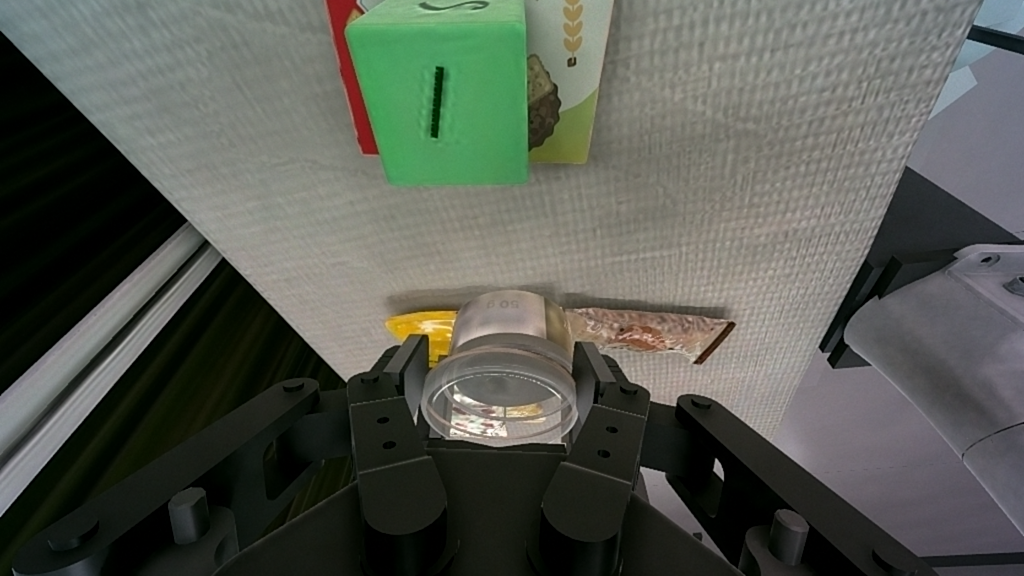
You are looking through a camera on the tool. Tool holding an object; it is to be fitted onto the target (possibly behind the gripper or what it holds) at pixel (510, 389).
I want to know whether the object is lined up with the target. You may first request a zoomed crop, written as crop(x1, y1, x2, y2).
crop(350, 250, 640, 540)
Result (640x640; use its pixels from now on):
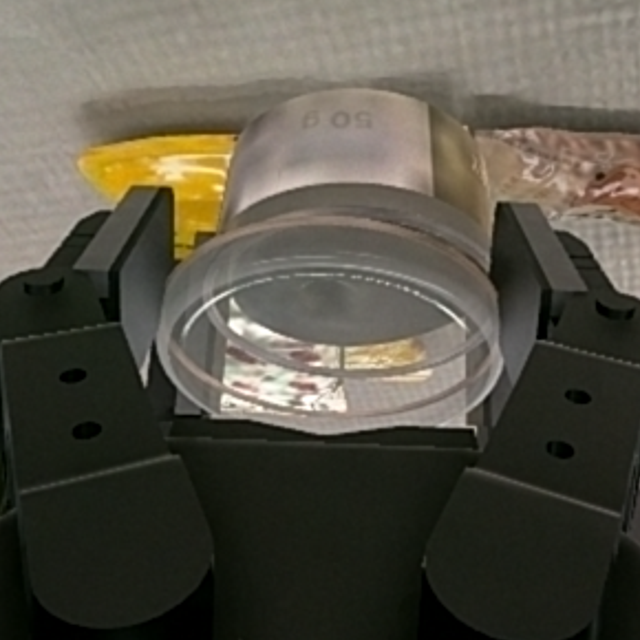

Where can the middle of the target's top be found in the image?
(353, 307)

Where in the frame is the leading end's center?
(331, 326)

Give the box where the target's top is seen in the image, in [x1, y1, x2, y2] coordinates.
[202, 213, 506, 381]

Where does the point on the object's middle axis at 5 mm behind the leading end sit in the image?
(330, 350)

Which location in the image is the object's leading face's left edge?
(160, 319)

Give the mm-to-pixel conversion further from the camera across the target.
2.8

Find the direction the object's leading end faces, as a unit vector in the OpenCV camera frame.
[0.03, -0.66, 0.75]

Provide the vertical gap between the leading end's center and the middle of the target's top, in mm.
7.4 mm

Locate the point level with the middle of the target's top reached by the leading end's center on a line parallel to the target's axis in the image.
(333, 291)

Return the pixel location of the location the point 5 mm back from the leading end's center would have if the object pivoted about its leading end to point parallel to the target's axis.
(331, 351)

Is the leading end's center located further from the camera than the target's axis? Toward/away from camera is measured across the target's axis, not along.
no

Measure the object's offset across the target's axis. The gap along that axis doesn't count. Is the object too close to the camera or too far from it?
Too close

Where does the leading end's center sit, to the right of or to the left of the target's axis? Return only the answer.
left

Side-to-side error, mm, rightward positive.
-4.1 mm

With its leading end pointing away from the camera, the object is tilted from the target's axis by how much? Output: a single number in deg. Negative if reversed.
+2.5

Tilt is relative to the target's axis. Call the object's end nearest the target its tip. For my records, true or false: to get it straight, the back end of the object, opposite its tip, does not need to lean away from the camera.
False
